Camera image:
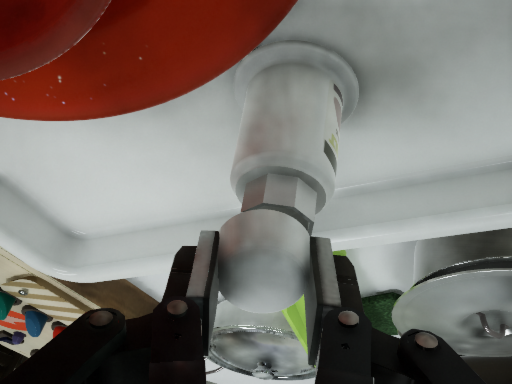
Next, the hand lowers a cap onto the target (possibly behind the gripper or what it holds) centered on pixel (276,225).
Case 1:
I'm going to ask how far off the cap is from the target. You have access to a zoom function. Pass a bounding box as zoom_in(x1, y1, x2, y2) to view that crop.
zoom_in(180, 170, 370, 360)
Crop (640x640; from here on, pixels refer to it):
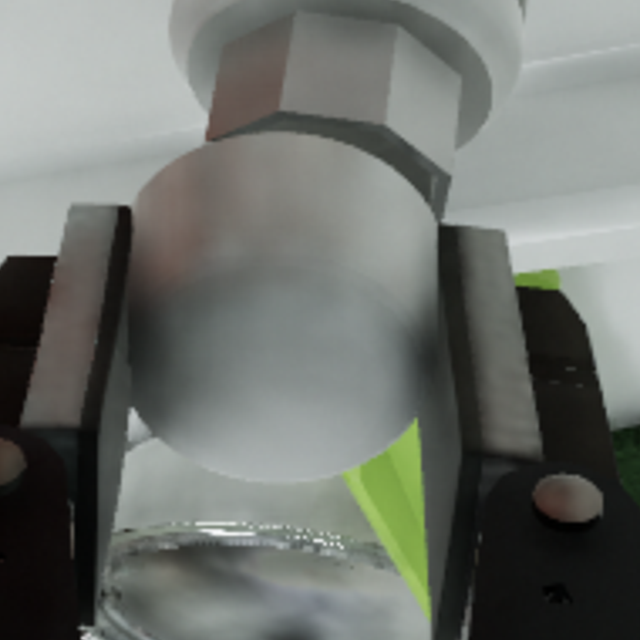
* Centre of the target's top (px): x=324, y=187
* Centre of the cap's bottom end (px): x=280, y=265
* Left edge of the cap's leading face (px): x=116, y=248
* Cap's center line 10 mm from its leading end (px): x=276, y=334
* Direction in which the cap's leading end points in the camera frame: [0.04, -0.56, 0.83]
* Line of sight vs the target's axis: 56.8°
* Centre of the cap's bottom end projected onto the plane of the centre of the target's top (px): x=292, y=183
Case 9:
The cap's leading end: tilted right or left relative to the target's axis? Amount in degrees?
4.2° left
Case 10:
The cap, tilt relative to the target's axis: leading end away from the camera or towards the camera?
Away
